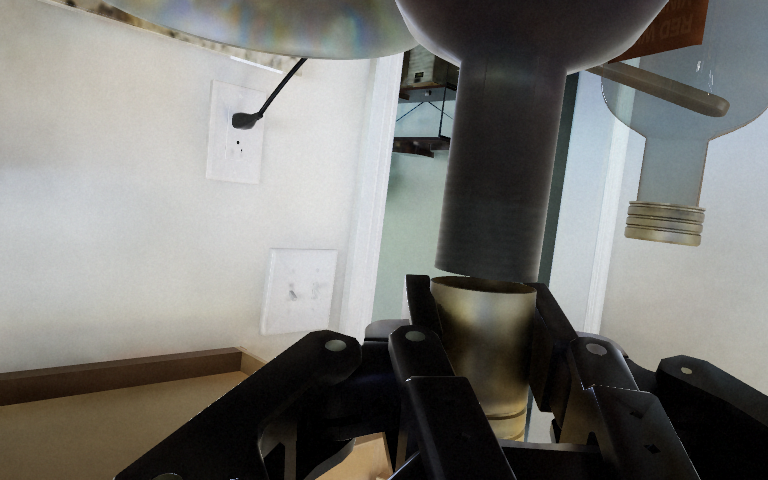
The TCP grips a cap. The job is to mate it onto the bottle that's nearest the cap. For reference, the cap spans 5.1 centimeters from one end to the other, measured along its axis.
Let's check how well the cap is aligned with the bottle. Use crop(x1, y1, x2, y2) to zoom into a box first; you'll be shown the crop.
crop(390, 250, 570, 430)
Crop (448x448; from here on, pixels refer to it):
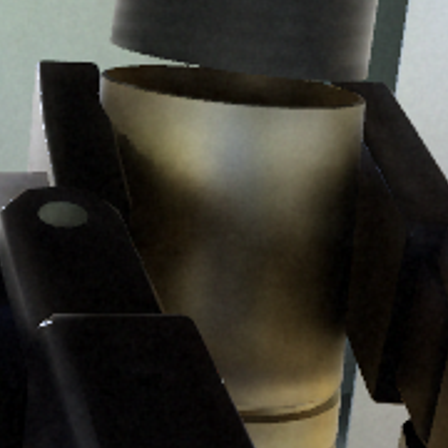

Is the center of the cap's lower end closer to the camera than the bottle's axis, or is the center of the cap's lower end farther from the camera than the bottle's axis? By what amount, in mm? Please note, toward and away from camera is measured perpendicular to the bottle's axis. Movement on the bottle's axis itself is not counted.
Can't tell exactly from this view: somewhere between 8 mm closer and 4 mm farther. A closer look or another angle would help.

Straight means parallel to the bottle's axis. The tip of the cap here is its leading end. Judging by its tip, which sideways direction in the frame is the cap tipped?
Left

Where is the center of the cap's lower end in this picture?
(231, 83)

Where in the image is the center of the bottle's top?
(236, 57)

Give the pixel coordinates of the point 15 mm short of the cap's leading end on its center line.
(219, 211)

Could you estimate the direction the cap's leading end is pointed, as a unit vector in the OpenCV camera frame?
[0.08, -0.99, -0.06]

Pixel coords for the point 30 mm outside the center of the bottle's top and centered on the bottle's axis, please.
(201, 314)

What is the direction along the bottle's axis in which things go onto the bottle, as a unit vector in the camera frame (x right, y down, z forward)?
[0.12, -0.99, -0.07]

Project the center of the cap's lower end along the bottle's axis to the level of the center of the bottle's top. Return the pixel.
(235, 55)

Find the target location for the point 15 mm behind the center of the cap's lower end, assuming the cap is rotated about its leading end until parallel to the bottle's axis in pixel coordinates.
(214, 211)
